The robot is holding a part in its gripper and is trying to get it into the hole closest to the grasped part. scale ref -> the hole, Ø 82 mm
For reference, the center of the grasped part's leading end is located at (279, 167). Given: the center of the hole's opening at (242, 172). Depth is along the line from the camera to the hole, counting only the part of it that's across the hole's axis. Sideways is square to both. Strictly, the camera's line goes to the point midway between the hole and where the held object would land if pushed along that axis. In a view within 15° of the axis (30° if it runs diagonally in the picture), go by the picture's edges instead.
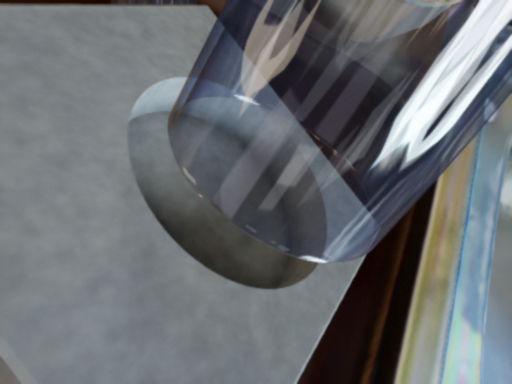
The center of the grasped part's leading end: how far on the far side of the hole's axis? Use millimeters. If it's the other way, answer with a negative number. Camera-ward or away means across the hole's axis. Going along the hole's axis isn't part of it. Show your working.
Leading end at (279, 167), hole at (242, 172)
Gap along the axis ≈ 11.1 mm
Pushed straight in, it lands at (258, 184)
Its miss has a component of 4.7 px further from the camera
Scale that way ≈ 1.76 px/mm
Offset = 4.7 / 1.76 = 2.7 mm
=> 2.7
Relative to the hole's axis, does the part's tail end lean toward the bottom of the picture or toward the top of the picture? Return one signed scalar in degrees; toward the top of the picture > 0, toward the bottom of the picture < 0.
14
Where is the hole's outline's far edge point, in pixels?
(289, 136)
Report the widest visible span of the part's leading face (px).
241
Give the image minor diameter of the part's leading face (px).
123
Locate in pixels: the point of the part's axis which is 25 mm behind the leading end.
(321, 106)
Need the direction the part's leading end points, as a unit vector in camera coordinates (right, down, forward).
[-0.46, 0.68, 0.57]
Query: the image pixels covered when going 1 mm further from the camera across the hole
1.8
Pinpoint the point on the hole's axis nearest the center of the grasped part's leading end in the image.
(263, 154)
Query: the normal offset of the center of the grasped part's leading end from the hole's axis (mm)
7.2
